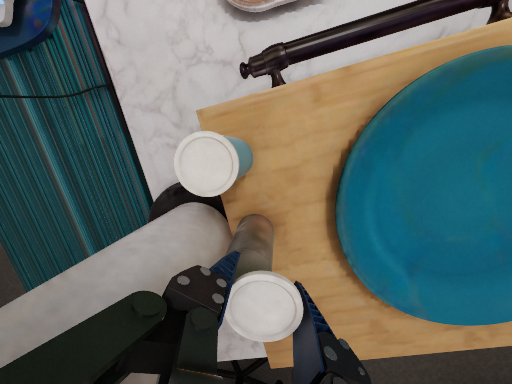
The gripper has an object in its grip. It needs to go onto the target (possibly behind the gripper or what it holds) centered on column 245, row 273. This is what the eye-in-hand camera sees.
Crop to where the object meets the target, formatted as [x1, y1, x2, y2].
[180, 200, 330, 350]
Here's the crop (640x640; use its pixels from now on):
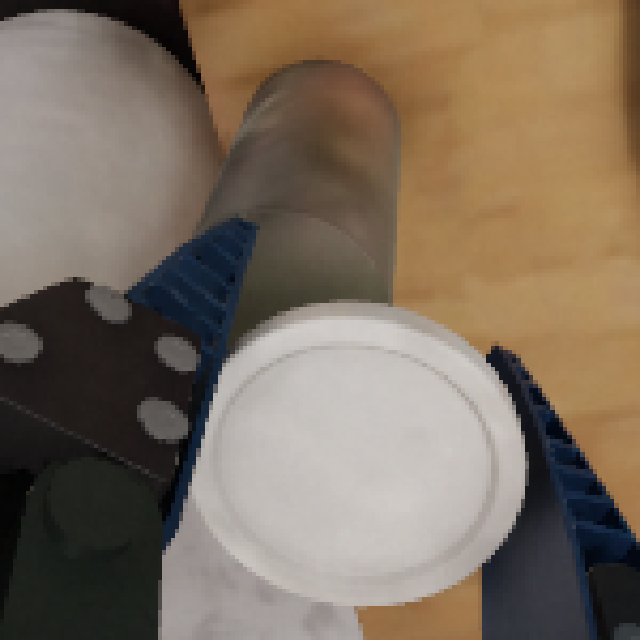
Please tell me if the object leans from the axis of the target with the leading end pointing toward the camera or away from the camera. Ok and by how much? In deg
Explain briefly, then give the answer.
If it were straight, the object would be seen about 41° from end-on
It's seen about 41° from end-on
Its rear end leans 41 - 41 = 0°
Answer: 0°
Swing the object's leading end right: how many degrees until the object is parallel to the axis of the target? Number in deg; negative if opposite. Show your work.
Leading end at x=355, y=441
10 mm back along its center line: x=350, y=503
If it were straight, that would be at x=349, y=503
The difference has a component of 1.0 px right
At about 8.49 px/mm, that's 1.0 / 8.49 = 0.1 mm
Its rear end leans asin(0.1 / 10) = 1° that way, so its leading end points left
Answer: 1
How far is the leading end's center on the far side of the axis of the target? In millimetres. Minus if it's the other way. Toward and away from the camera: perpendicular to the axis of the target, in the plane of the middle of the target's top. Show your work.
Leading end at x=355, y=441, target at x=280, y=313
Gap along the axis ≈ 37.5 mm
Pushed straight on, it lands at x=369, y=279
Its miss has a component of 50.1 px toward the camera
Scale that way ≈ 5.19 px/mm
Offset = 50.1 / 5.19 = 9.7 mm
Answer: -9.7
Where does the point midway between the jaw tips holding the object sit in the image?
x=363, y=303
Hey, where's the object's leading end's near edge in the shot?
x=382, y=298
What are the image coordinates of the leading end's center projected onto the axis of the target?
x=239, y=481
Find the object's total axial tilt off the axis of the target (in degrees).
1°
